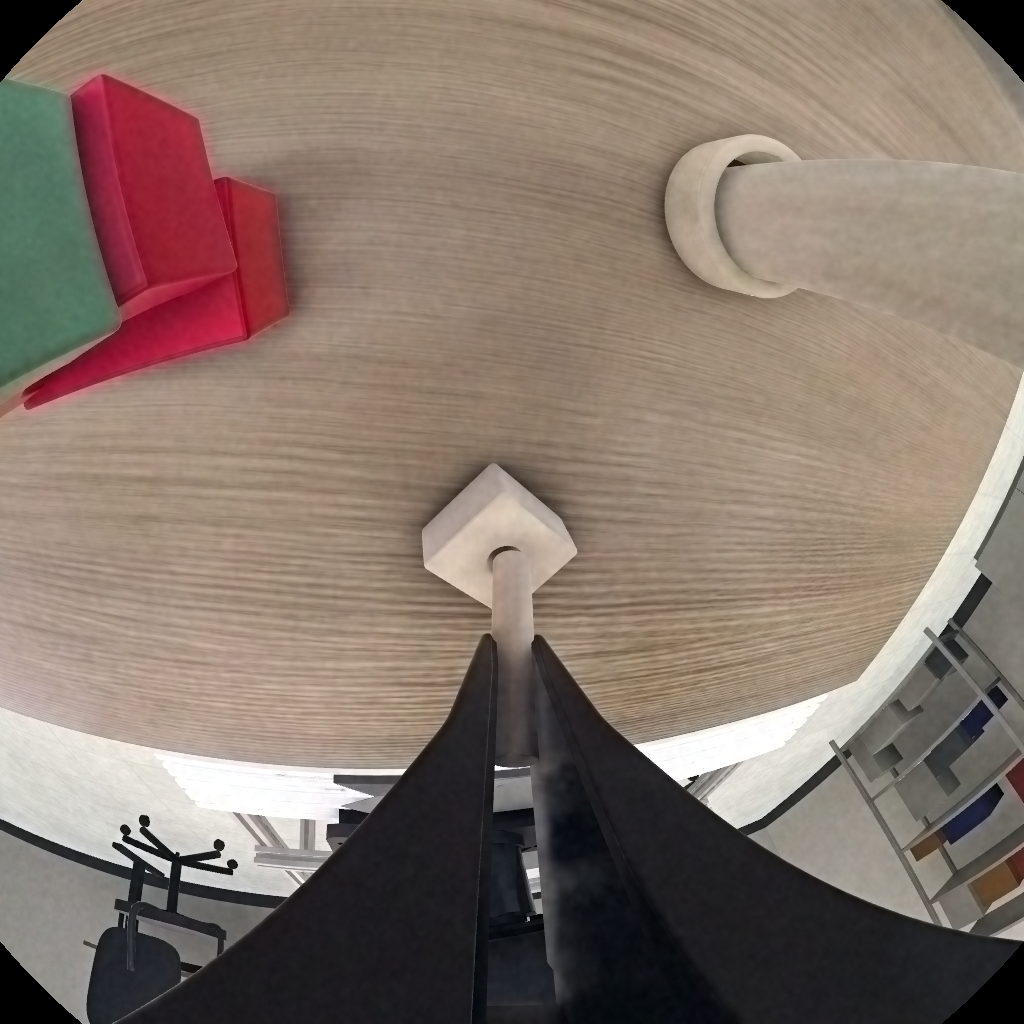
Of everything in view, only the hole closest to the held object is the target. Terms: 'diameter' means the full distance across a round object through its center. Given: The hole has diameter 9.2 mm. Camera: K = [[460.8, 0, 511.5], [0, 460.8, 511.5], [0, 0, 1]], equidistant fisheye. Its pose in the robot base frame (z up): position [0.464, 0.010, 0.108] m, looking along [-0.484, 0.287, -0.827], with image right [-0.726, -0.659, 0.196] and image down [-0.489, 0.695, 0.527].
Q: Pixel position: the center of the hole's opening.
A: (505, 562)

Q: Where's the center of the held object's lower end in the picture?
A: (511, 561)

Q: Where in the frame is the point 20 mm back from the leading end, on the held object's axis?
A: (512, 632)

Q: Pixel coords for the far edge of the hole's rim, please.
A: (509, 575)

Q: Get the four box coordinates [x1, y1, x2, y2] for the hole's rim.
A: [487, 547, 523, 576]

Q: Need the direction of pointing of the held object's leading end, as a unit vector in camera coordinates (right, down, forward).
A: [-0.01, -0.68, 0.73]

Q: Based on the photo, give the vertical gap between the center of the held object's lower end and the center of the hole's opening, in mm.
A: 5.6

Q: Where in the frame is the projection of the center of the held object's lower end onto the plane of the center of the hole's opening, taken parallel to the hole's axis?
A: (507, 548)

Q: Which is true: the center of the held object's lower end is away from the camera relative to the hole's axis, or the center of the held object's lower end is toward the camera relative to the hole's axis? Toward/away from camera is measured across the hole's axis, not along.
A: toward

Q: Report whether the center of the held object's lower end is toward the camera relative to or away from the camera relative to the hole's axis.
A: toward

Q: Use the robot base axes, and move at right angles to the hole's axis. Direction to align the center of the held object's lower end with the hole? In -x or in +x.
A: -x

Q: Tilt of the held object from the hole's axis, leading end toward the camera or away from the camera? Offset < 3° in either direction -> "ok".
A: toward

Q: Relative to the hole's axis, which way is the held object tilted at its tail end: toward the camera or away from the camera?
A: away

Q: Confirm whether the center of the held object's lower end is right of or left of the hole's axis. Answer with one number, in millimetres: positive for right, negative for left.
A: 1.4

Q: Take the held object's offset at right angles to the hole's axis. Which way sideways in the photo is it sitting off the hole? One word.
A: right

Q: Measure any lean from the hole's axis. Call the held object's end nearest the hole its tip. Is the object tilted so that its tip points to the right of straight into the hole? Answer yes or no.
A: yes

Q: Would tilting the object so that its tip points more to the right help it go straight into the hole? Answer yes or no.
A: no

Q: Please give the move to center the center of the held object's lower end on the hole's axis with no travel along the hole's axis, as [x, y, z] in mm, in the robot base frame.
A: [-2.6, 3.5, 0.0]

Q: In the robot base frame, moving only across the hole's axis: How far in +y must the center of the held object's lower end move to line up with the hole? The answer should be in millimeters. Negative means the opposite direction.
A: 3.5

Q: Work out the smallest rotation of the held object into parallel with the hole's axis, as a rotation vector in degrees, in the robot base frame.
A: [15, -1, 0]
